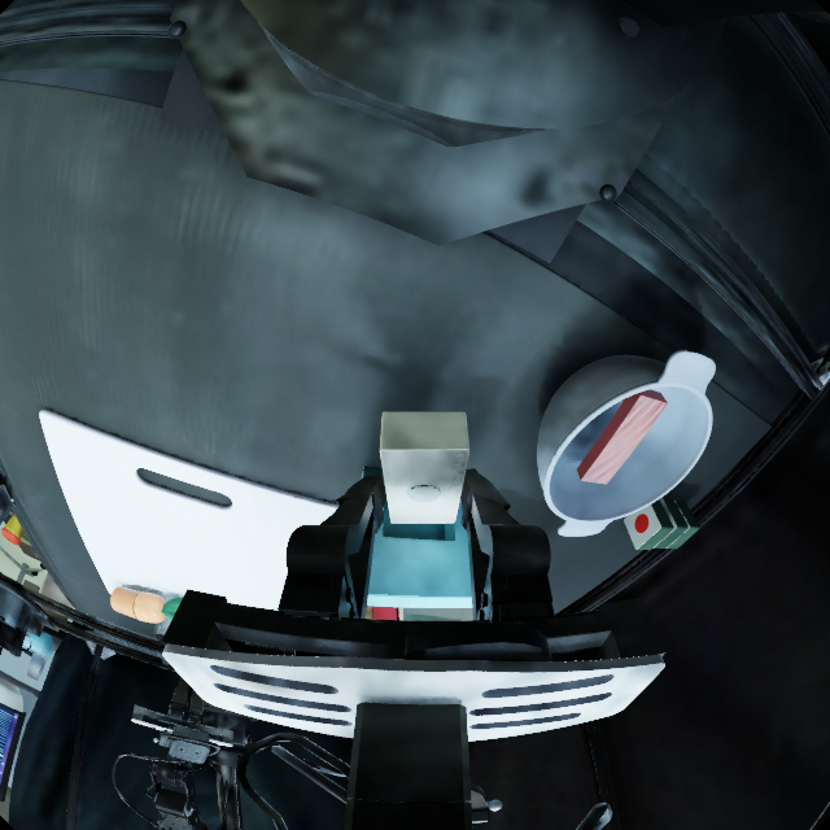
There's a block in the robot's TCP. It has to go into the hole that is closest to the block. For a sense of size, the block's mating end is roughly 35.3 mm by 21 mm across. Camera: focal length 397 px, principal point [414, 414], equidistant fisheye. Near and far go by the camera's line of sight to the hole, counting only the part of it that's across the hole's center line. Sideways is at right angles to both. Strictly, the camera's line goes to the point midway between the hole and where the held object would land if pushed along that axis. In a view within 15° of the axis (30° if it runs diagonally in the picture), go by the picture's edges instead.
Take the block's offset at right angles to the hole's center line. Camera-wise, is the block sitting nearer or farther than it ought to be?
farther

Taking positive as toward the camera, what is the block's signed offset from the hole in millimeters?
-3.3 mm

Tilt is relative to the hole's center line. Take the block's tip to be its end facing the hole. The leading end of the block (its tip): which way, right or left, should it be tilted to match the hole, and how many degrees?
Left, 11°
